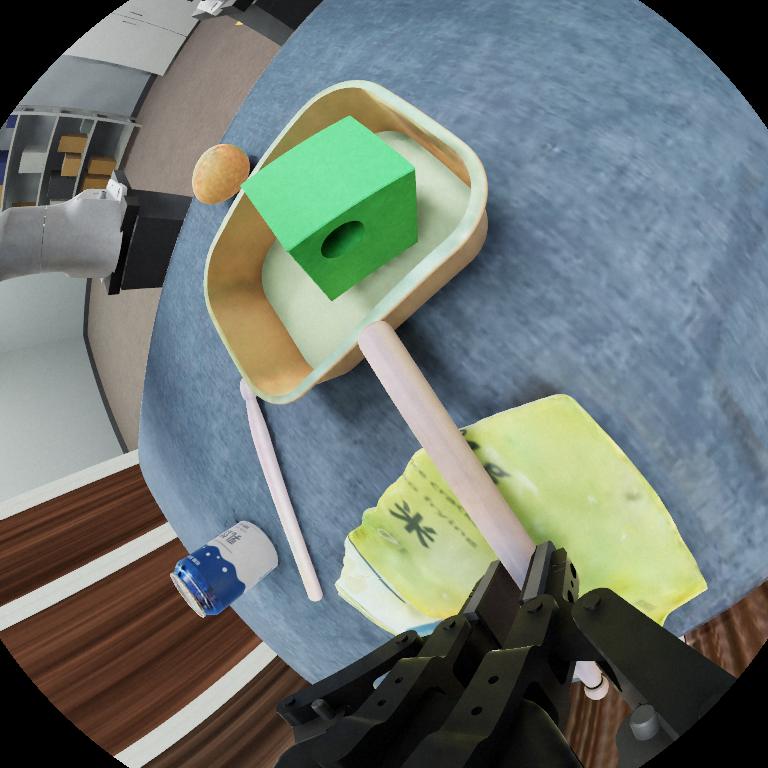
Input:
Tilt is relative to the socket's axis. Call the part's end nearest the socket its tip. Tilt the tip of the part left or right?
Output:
Left
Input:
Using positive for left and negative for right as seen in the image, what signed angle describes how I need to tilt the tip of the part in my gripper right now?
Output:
2°
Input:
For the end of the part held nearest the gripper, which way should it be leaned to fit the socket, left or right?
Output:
right
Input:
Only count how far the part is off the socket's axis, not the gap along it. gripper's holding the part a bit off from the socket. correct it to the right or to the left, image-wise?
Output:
to the right
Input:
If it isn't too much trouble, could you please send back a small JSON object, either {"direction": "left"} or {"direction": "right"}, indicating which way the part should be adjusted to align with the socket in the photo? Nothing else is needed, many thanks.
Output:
{"direction": "right"}
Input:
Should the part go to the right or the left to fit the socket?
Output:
It should go to the right.
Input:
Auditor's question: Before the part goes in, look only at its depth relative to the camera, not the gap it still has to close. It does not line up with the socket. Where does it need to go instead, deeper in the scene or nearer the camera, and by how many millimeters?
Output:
Nearer the camera, 9.4 mm
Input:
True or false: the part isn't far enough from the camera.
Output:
False
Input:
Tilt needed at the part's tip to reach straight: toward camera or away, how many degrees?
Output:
Toward, 4°
